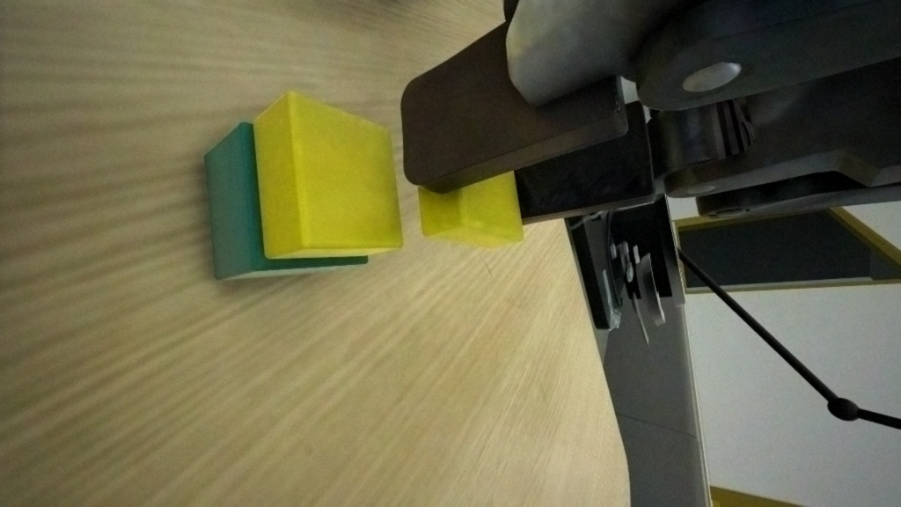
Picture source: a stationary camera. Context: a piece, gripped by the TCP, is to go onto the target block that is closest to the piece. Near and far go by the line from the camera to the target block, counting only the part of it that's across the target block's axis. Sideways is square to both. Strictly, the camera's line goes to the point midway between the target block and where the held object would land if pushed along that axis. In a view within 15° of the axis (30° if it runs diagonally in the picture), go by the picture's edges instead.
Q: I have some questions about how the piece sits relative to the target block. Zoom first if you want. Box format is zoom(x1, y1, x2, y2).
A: zoom(230, 40, 540, 350)
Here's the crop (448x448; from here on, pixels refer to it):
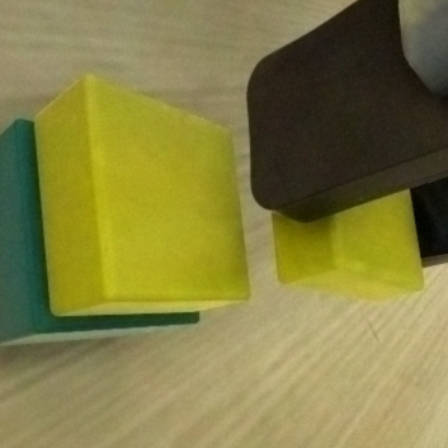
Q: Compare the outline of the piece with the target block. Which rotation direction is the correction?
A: Counterclockwise
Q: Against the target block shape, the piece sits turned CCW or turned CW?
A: CW
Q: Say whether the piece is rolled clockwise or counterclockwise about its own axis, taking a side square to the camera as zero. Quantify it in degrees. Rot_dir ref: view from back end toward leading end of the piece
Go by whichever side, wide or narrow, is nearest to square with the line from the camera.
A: 27 deg clockwise
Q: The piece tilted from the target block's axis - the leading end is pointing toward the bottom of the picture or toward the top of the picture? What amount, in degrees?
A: 3 deg down
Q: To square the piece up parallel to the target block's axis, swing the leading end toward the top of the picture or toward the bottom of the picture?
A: Up
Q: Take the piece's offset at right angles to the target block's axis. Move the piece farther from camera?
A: No
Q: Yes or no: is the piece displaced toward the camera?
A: No
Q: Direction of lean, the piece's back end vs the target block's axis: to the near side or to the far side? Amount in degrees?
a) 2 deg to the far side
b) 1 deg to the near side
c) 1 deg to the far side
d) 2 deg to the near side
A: a
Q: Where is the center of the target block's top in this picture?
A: x=181, y=200
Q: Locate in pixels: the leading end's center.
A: x=320, y=204
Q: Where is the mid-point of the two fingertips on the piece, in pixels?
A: x=335, y=191
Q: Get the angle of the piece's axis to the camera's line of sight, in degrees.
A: 59
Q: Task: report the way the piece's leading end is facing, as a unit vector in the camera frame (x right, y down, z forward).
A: [-0.80, 0.20, 0.57]
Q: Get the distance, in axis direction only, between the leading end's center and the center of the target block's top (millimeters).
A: 15
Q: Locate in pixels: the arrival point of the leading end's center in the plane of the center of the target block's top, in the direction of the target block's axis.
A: x=258, y=225
